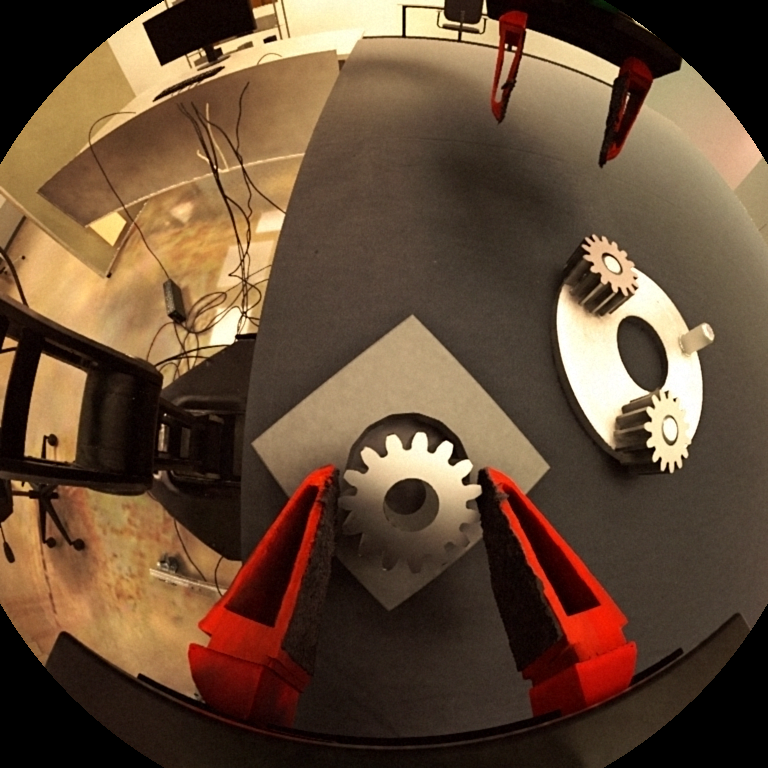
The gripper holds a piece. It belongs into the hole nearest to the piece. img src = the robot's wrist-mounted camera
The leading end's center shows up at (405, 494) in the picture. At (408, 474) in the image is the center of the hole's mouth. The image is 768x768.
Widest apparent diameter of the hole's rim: 125 px
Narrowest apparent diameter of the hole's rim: 122 px
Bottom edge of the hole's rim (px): (408, 536)
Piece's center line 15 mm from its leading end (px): (408, 500)
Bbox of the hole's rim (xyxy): [345, 412, 469, 535]
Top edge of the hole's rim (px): (407, 412)
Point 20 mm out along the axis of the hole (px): (412, 476)
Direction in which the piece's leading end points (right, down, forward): [0.00, 0.24, 0.97]
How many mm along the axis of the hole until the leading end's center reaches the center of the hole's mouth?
Hard to tell when looking along the axis: probably 0 to 9 mm. A look from the side would settle it.
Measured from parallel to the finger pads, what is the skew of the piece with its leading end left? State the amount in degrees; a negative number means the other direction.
0.4
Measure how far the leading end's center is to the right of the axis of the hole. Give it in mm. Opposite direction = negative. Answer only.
-1.4
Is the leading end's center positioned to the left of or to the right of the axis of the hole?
Left
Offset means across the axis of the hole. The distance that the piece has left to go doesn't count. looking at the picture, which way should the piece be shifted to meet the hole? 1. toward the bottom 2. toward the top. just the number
2
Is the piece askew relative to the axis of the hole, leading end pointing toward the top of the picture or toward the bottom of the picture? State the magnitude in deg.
1.8° up
